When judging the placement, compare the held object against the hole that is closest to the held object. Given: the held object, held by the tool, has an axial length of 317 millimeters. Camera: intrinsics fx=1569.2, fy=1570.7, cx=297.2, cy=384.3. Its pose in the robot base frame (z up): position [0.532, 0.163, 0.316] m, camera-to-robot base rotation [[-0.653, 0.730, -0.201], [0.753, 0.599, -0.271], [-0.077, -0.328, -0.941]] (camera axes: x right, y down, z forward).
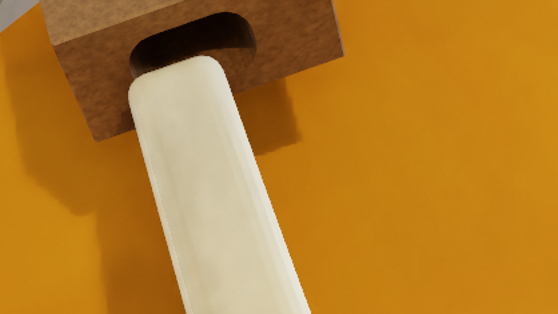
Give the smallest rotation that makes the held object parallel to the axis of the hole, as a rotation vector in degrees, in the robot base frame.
[-9, 5, 0]

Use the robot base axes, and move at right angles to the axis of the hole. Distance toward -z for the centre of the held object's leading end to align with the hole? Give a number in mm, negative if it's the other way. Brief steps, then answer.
Move to the right ≈ 4.0 mm, along [-0.86, 0.52, 0.03]
Move further from the camera ≈ 2.2 mm, along [0.10, 0.22, -0.97]
z: 4.0 × 0.03 + 2.2 × -0.97 = -2.0 mm
=> +2.0

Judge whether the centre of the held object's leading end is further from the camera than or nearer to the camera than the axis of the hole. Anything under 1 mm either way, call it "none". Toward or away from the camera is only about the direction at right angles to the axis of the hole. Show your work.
Leading end at (173, 78), hole at (193, 55)
Gap along the axis ≈ 5.5 mm
Pushed straight in, it lands at (165, 54)
Its miss has a component of 10.4 px nearer to the camera
Scale that way ≈ 4.77 px/mm
Offset = 10.4 / 4.77 = 2.2 mm
=> nearer

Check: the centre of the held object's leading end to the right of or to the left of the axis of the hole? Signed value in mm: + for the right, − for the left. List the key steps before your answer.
Leading end at (173, 78), hole at (193, 55)
Gap along the axis ≈ 5.5 mm
Pushed straight in, it lands at (165, 54)
Its miss has a component of 26.1 px to the left
Scale that way ≈ 6.46 px/mm
Offset = 26.1 / 6.46 = 4.0 mm
=> -4.0

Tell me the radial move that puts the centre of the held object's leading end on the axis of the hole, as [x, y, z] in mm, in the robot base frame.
[-3.2, 2.6, -2.0]

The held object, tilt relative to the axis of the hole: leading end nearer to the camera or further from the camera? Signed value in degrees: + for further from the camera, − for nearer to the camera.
+10

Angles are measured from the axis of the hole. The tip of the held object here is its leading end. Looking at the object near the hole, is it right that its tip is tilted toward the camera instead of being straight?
No
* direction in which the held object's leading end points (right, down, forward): [-0.23, -0.68, 0.69]
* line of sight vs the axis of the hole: 44°
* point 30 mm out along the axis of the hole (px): (242, 194)
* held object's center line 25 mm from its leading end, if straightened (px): (213, 196)
